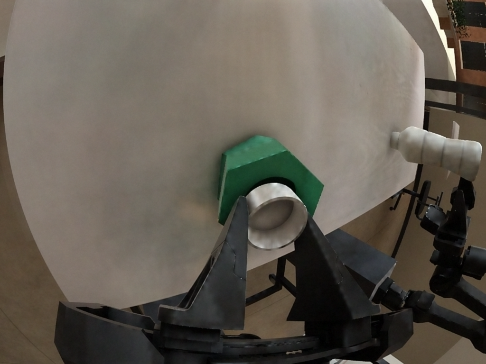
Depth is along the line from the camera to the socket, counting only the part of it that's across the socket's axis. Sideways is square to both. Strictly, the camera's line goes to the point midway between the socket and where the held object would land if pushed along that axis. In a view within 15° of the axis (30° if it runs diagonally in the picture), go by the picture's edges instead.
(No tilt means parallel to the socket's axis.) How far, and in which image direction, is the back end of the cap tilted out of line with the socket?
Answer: 3° to the right
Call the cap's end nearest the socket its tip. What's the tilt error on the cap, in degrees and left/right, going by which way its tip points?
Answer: 3° left
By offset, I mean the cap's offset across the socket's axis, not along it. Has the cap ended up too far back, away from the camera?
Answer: No
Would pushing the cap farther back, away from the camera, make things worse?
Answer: No
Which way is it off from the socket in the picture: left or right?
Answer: Left
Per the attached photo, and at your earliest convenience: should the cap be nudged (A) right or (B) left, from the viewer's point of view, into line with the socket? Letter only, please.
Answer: A
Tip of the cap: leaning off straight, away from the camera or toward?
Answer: Toward
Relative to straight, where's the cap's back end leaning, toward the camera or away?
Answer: It's leaning away from the camera.
